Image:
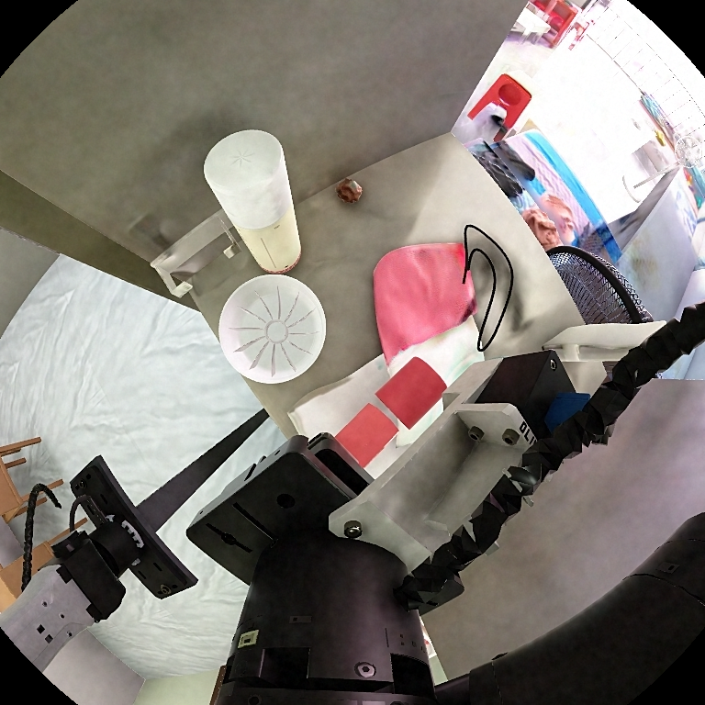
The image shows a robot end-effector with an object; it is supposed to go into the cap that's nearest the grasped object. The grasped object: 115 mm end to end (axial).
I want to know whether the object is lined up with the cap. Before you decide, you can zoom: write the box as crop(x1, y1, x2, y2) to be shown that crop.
crop(320, 360, 430, 470)
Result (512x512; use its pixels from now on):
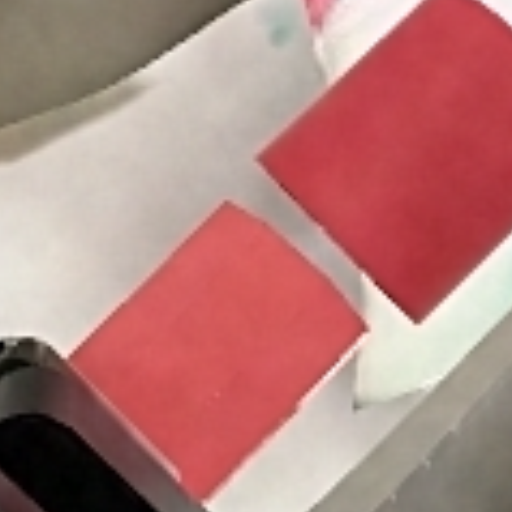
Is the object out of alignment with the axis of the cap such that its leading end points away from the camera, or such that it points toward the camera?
Away
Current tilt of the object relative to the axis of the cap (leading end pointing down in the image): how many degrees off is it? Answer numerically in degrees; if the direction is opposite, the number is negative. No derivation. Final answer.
-3
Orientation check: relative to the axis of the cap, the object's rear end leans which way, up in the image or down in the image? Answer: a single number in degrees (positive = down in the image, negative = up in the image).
3
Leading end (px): (296,271)
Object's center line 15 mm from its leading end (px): (220,349)
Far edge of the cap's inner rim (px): (334,242)
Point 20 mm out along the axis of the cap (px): (232,338)
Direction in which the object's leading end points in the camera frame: [0.70, -0.67, 0.24]
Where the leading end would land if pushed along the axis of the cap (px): (331,238)
